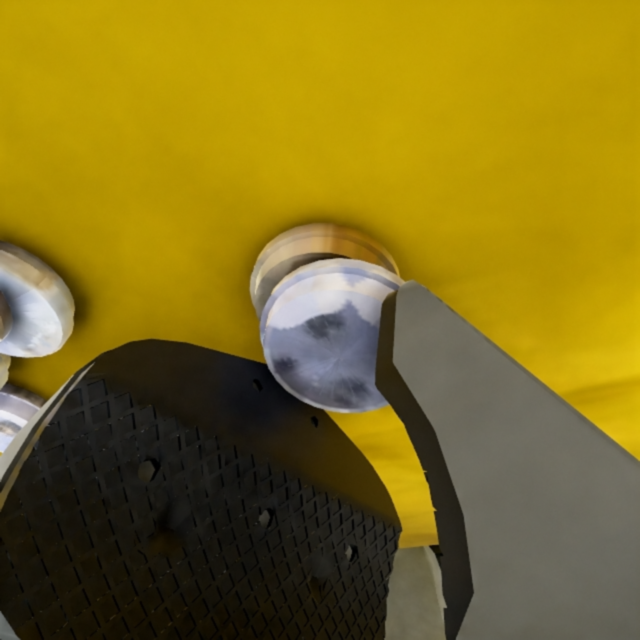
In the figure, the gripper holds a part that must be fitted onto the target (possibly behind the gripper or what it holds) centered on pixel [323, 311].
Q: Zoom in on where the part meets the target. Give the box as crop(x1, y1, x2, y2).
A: crop(160, 110, 530, 480)
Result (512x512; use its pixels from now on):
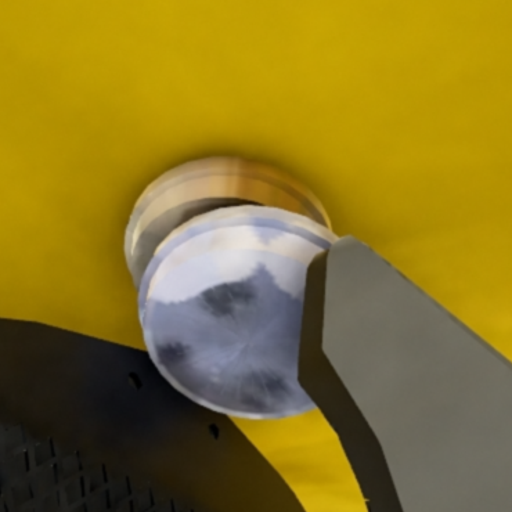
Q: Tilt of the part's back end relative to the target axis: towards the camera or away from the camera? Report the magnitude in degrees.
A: Towards, 7.1°
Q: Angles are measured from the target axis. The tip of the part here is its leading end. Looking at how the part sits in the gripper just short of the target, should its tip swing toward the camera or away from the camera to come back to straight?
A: Its tip should swing 7.1° toward the camera.
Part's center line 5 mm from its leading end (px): (251, 333)
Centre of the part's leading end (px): (256, 305)
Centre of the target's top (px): (225, 278)
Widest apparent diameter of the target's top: 196 px
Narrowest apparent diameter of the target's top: 145 px
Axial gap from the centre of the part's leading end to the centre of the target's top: 4.6 mm
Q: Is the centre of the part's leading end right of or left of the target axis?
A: Right
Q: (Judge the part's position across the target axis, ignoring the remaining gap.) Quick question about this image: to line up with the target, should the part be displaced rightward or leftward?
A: It should be displaced leftward.
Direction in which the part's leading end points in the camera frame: [0.16, -0.57, 0.80]
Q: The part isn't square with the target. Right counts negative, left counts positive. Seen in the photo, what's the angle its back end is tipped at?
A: 4.8°
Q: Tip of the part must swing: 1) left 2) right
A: 1
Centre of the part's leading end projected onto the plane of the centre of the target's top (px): (257, 278)
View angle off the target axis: 41.9°
